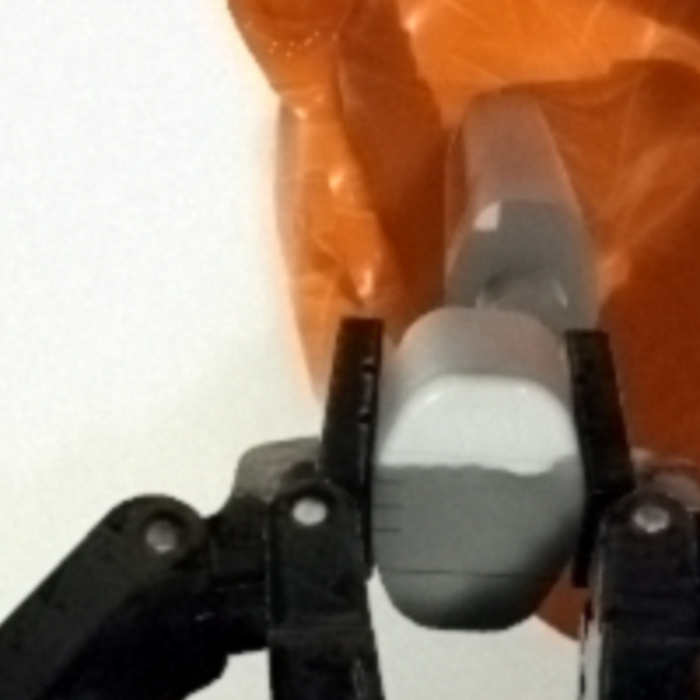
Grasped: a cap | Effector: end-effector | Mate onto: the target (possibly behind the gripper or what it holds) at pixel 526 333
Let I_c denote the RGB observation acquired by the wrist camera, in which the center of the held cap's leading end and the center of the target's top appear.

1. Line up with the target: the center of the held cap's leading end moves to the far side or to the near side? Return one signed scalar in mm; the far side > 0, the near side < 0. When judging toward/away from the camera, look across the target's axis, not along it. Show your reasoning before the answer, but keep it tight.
Leading end at x=470, y=437, target at x=526, y=333
Gap along the axis ≈ 39.5 mm
Pushed straight on, it lands at x=464, y=327
Its miss has a component of 11.8 px to the near side
Scale that way ≈ 4.74 px/mm
Offset = 11.8 / 4.74 = 2.5 mm
Answer: 2.5

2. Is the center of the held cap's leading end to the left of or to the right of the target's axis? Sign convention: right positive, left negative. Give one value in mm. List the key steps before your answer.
Leading end at x=470, y=437, target at x=526, y=333
Gap along the axis ≈ 39.5 mm
Pushed straight on, it lands at x=464, y=327
Its miss has a component of 60.3 px left
Scale that way ≈ 5.3 px/mm
Offset = 60.3 / 5.3 = 11.4 mm
Answer: -11.4

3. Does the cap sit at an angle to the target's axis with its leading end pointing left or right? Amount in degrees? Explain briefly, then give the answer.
Leading end at x=470, y=437
20 mm back along its center line: x=475, y=515
If it were straight, that would be at x=475, y=511
The difference has a component of 0.9 px left
At about 7.26 px/mm, that's 0.9 / 7.26 = 0.1 mm
Its rear end leans asin(0.1 / 20) = 0° that way
Answer: 0°

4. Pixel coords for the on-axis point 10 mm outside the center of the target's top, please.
x=530, y=357

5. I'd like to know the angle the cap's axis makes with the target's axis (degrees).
2
